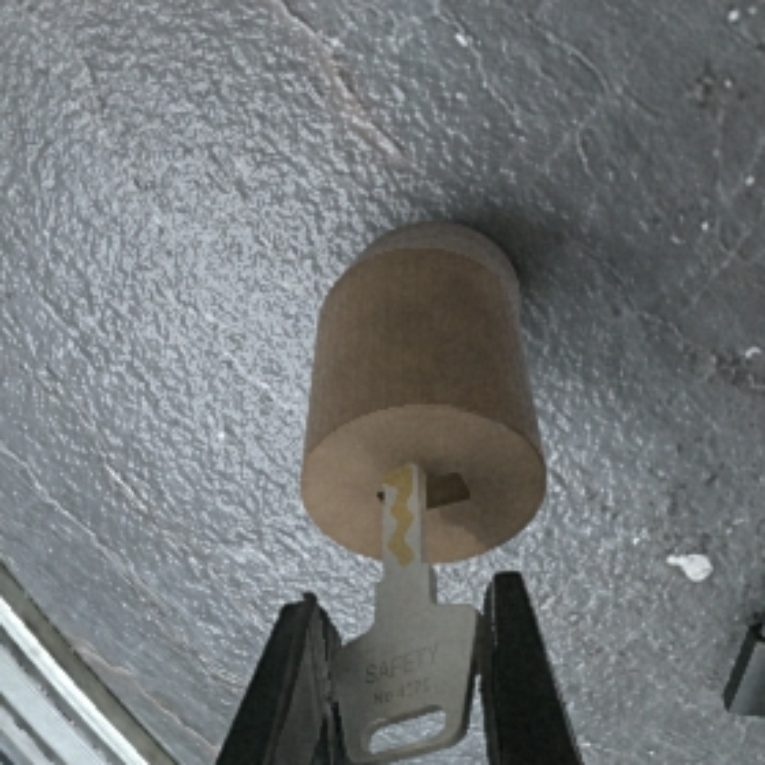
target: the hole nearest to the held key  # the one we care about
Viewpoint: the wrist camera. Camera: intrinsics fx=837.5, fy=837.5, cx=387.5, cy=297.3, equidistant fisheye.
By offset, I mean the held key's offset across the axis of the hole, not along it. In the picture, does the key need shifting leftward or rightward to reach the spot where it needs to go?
It needs shifting rightward.
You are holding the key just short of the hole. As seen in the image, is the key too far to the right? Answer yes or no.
No
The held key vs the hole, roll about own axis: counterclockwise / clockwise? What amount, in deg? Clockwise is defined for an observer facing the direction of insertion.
Counterclockwise, 11.2°
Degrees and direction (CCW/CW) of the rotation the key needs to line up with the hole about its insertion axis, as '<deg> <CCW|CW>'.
11.2 CW
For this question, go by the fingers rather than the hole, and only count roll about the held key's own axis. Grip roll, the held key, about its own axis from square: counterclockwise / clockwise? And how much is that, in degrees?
Counterclockwise, 16.7°
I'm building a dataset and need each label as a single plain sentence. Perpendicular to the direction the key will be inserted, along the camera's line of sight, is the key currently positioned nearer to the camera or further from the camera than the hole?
It is positioned nearer to the camera.
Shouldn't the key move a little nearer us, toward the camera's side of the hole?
No
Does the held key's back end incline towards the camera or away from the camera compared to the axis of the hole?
Towards
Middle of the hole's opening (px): [424, 495]
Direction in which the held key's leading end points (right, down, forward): [0.01, -0.56, 0.83]
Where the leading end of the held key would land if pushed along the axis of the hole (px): [403, 469]
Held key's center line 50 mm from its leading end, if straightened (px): [406, 747]
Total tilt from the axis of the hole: 2.9°
